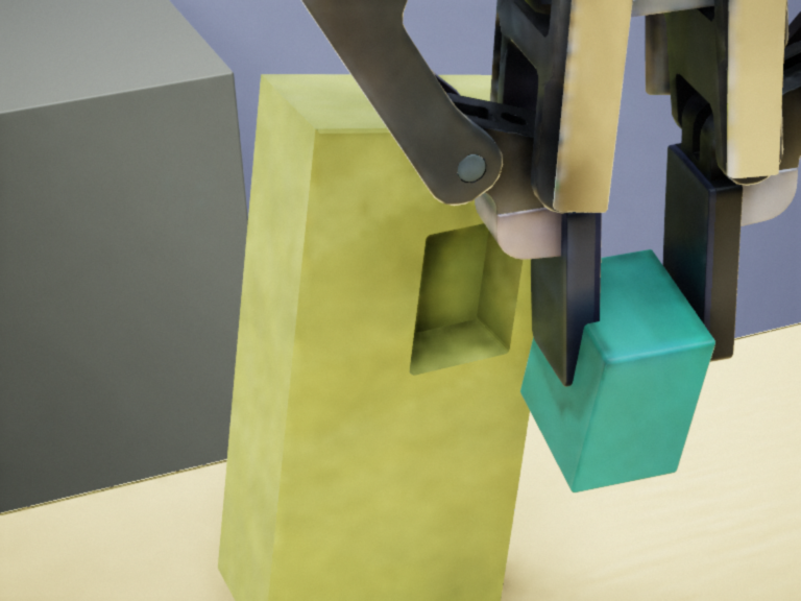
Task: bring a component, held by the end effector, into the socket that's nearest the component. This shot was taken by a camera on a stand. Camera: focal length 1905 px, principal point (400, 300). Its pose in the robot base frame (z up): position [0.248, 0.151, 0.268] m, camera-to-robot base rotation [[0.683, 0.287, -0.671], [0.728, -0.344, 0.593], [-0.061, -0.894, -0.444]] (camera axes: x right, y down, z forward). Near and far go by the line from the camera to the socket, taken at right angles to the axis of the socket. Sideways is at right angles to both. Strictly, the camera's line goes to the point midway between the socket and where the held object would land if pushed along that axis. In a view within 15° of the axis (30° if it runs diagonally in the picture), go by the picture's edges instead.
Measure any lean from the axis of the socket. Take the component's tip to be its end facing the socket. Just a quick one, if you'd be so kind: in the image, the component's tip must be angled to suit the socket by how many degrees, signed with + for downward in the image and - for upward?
+10°

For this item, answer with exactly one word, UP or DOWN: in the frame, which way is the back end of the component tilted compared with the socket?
DOWN

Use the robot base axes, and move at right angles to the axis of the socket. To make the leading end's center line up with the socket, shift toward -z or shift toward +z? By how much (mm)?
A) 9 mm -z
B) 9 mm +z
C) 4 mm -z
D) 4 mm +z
C

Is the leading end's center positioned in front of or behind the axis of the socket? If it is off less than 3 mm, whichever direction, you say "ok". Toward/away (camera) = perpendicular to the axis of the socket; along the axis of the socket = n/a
behind

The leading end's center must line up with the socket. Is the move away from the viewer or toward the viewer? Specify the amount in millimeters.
toward, 4 mm

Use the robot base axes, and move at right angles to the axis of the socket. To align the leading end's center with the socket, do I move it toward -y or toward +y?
-y

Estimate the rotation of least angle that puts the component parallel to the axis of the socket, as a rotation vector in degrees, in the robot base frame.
[-3, -8, 5]

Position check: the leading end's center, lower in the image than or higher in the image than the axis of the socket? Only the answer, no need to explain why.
higher

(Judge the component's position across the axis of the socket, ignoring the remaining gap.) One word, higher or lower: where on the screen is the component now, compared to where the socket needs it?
higher

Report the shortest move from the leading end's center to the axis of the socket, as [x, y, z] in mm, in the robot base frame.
[-4.9, -12.0, -4.5]

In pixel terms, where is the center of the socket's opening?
(468, 295)

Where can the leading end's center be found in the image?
(584, 320)

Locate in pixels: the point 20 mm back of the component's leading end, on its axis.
(620, 378)

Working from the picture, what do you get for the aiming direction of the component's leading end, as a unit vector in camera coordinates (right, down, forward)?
[-0.27, -0.55, 0.79]

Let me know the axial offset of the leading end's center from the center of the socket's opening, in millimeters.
30 mm

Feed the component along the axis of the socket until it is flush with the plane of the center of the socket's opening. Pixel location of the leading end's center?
(523, 264)
